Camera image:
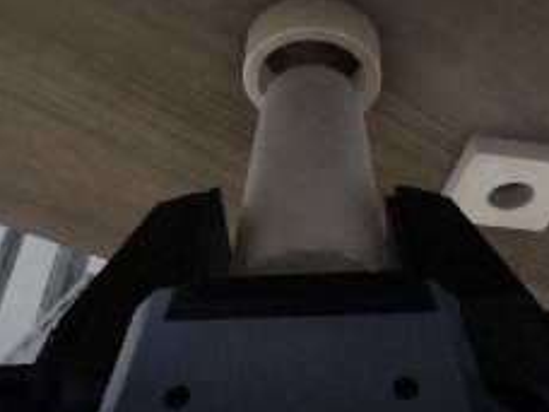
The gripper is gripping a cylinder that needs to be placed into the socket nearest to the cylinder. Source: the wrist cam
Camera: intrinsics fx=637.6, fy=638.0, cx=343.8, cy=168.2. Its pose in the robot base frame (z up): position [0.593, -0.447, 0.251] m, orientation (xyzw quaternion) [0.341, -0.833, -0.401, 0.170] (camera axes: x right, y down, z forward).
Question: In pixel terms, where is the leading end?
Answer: x=311, y=112
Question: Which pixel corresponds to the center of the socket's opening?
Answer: x=312, y=83
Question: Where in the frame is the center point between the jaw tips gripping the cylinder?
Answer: x=309, y=233
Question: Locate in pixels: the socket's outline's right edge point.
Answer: x=367, y=85
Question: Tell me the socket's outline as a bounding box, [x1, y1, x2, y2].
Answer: [256, 41, 367, 121]
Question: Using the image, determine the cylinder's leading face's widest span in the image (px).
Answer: 100 px
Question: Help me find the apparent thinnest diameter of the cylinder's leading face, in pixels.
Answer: 93 px
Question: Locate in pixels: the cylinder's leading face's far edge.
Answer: x=310, y=157
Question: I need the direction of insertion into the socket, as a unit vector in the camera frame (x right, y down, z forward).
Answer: [-0.01, -0.78, 0.62]
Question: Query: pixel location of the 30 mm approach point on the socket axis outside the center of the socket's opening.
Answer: x=310, y=162
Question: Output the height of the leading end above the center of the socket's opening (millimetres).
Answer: 9.0 mm
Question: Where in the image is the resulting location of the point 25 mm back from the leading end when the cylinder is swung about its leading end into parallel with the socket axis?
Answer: x=309, y=180
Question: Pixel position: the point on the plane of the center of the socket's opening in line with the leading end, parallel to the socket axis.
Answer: x=312, y=90
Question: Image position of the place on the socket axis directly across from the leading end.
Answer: x=311, y=105
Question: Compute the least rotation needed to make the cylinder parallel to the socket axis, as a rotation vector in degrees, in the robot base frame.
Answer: [-19, -16, 0]
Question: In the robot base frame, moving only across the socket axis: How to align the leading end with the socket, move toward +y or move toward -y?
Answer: -y
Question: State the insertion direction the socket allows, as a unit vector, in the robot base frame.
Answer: [0.00, 0.00, -1.00]
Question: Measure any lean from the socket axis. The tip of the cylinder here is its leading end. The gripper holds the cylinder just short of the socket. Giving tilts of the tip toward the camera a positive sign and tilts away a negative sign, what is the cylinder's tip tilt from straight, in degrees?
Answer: -24.2°
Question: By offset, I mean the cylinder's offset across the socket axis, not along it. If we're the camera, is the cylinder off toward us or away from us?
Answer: away from us
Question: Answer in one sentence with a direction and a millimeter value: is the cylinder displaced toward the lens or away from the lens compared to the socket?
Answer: It is displaced 2.6 mm away from the lens.
